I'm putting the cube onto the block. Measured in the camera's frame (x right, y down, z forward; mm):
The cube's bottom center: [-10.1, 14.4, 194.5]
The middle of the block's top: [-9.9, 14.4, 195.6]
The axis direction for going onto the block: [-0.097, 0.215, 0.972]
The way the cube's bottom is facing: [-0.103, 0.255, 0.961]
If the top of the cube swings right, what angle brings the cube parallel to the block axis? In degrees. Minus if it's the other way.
0
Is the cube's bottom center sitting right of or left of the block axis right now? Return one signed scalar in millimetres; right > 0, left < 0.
-0.4
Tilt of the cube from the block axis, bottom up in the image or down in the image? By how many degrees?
2° down
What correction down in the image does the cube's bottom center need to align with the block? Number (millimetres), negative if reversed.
-0.2
